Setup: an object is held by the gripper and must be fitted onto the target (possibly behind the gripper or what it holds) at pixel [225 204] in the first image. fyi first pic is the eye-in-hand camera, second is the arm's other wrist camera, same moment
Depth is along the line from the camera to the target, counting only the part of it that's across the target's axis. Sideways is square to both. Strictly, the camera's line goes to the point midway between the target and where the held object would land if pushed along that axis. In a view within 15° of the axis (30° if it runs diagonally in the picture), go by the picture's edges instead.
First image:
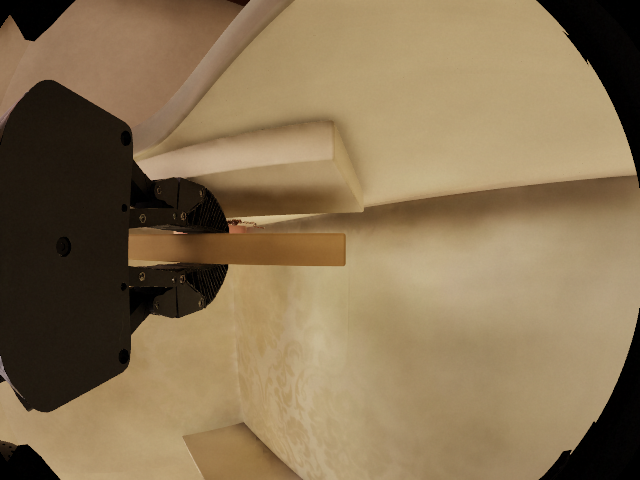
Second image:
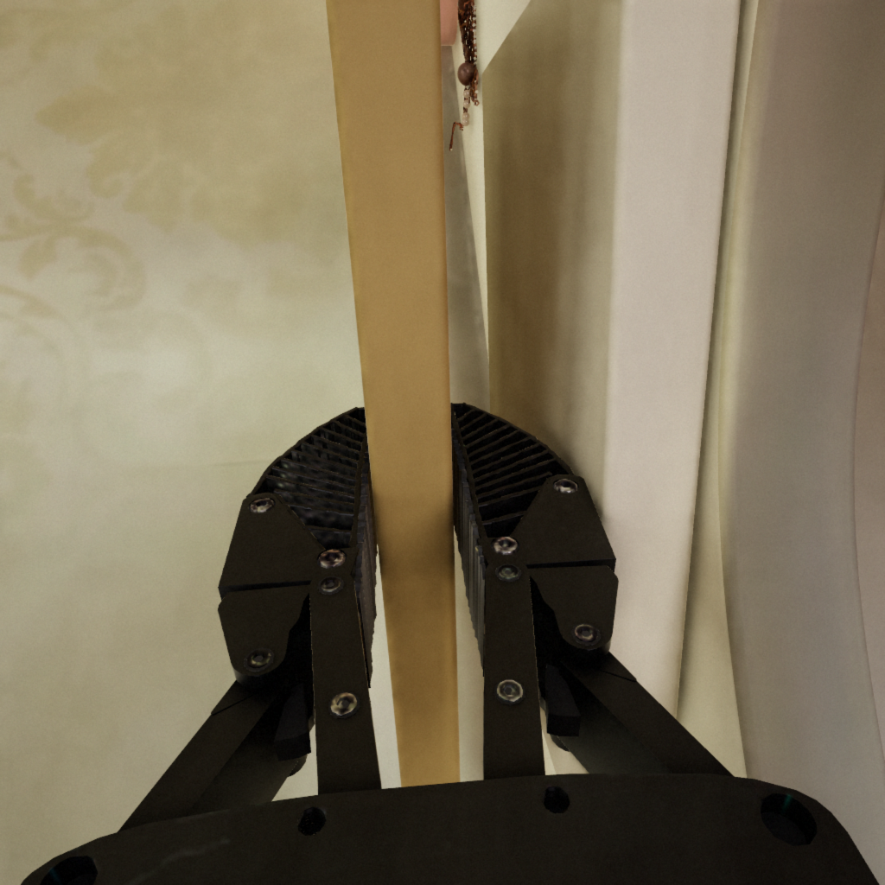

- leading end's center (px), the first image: (227, 238)
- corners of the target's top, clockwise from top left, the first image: (84, 202), (334, 158), (364, 212), (191, 220)
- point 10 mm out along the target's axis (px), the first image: (224, 216)
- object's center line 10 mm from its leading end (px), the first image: (227, 249)
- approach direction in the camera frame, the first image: [0.00, -1.00, 0.05]
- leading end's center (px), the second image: (433, 379)
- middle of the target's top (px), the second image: (525, 404)
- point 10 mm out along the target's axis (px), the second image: (493, 406)
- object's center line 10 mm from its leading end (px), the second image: (403, 381)
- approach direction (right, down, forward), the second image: [1.00, -0.07, 0.06]
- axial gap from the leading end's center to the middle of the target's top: 27.5 mm
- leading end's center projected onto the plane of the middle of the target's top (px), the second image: (515, 374)
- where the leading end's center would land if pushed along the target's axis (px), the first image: (228, 207)
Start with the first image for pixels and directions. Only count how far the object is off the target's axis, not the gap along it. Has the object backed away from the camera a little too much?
Yes
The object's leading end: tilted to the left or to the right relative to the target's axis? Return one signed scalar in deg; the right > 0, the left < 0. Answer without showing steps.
-0.3
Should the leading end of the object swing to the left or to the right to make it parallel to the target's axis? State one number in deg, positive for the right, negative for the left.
0.3
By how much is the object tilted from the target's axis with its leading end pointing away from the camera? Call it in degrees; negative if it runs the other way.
-1.2
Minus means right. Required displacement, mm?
3.3 mm
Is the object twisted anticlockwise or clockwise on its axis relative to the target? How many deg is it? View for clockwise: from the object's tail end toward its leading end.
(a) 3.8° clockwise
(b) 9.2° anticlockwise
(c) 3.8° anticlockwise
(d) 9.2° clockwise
d
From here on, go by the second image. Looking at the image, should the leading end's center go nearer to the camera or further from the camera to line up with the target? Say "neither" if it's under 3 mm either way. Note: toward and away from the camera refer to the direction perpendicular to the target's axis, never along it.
nearer
